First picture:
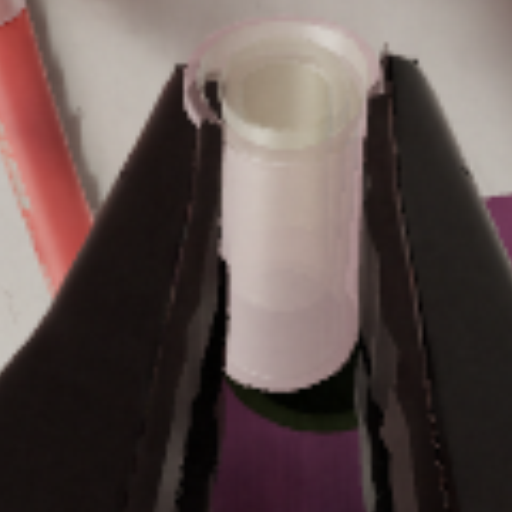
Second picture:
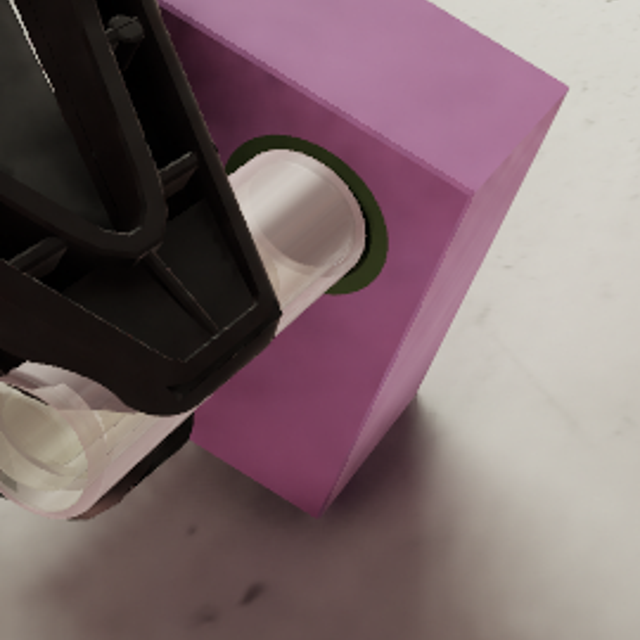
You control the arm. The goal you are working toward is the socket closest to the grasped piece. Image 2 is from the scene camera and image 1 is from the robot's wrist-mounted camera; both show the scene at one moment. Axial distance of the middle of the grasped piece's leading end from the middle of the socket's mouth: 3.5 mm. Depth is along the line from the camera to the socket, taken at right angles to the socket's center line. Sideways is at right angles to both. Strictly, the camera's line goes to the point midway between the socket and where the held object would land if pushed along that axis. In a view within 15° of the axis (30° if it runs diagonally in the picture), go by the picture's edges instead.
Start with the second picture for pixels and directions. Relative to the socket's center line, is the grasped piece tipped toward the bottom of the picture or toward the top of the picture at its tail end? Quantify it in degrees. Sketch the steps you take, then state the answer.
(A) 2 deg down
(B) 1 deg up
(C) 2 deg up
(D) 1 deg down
Leading end at (302, 214)
30 mm back along its center line: (83, 393)
If it were straight, that would be at (92, 405)
The difference has a component of 15.0 px toward the top of the picture
At about 12.1 px/mm, that's 15.0 / 12.1 = 1.2 mm
Its tail end leans asin(1.2 / 30) = 2° that way, so its leading end points toward the bottom of the picture
So: C
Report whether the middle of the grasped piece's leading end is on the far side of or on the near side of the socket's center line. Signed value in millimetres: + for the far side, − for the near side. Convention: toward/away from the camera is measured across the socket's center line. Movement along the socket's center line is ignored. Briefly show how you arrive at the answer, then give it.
The second picture: leading end at (302, 214), socket at (303, 217)
The first picture: leading end at (278, 323), socket at (320, 344)
Let g be the gap along the axis, d the offset away from the second picture's camera, and s the offset downward in the second picture
s ≈ -0.4 mm
In the second picture it looks -0.1 mm out along the axis: 0.75 g + 0.66 d = -0.1
In the first picture it looks -4.2 mm across the axis (right is positive): 1.0 d + 0.03 s = -4.2
Solving: g = 3.6 mm, d = -4.2 mm
So: -4.2
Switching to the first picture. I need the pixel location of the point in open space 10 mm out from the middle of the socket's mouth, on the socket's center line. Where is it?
(326, 290)
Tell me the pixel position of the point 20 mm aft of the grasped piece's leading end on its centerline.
(281, 207)
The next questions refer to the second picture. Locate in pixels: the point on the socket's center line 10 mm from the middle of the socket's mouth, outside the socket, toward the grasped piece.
(246, 270)
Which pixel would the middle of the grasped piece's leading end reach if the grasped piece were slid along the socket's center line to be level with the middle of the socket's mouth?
(321, 196)
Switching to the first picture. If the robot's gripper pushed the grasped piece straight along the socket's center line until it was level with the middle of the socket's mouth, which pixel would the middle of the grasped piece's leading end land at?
(277, 342)
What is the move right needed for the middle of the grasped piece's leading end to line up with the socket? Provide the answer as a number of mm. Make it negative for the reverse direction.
+4.2
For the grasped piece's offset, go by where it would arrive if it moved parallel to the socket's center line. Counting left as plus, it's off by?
4.2 mm
